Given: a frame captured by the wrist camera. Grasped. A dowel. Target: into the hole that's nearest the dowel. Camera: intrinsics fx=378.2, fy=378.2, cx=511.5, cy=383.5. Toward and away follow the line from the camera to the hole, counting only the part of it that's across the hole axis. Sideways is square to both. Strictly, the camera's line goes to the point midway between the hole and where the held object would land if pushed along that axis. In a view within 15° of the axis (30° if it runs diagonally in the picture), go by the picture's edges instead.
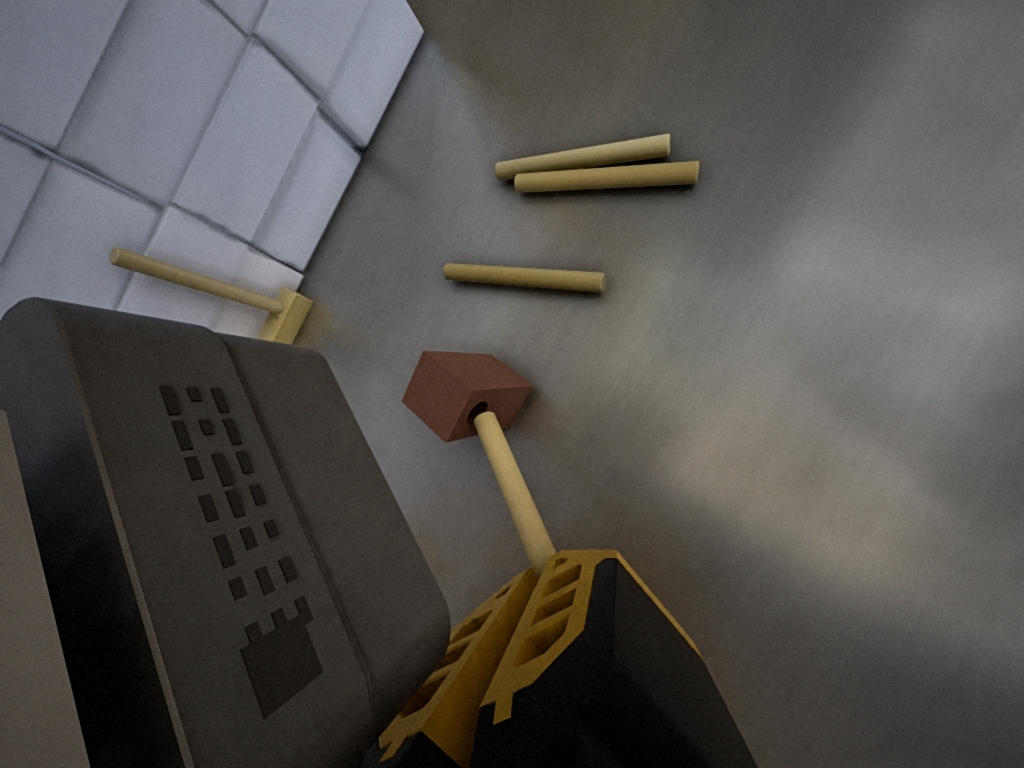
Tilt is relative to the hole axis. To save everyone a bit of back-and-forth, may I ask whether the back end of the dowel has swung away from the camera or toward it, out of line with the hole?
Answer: Toward

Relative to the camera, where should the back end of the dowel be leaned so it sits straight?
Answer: Away from the camera

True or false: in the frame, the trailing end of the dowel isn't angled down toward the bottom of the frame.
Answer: False

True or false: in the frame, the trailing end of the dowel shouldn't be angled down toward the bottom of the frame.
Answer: True
